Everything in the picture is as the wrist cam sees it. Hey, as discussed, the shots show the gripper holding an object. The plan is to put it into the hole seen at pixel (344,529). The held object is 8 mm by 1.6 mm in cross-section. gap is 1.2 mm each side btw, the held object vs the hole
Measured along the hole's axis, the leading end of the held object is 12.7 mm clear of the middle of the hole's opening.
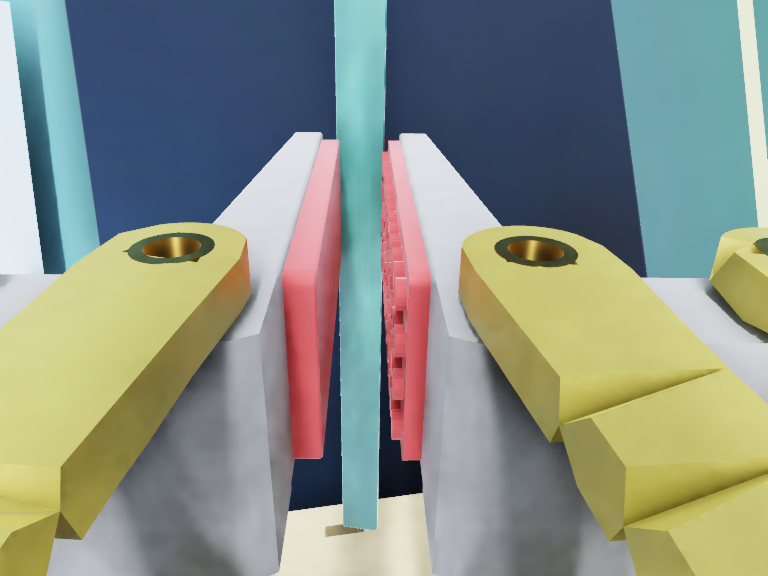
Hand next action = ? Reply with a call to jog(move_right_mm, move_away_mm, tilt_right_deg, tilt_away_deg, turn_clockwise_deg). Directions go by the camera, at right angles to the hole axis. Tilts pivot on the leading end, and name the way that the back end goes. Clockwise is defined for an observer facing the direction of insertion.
jog(-4.0, 15.3, -7, 8, -12)
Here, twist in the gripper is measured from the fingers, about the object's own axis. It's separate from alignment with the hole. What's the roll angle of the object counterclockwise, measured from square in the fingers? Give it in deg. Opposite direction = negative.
-11
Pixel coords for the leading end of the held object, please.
(360, 526)
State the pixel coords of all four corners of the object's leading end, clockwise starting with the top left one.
(344, 521), (377, 525), (376, 531), (342, 526)
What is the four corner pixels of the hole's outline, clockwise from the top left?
(325, 526), (363, 521), (364, 531), (324, 537)
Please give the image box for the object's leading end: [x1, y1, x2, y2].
[342, 521, 377, 531]
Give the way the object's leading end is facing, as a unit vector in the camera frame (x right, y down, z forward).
[-0.02, 0.90, 0.44]
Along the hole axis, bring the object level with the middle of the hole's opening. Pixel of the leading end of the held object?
(367, 568)
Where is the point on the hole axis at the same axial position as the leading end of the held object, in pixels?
(336, 489)
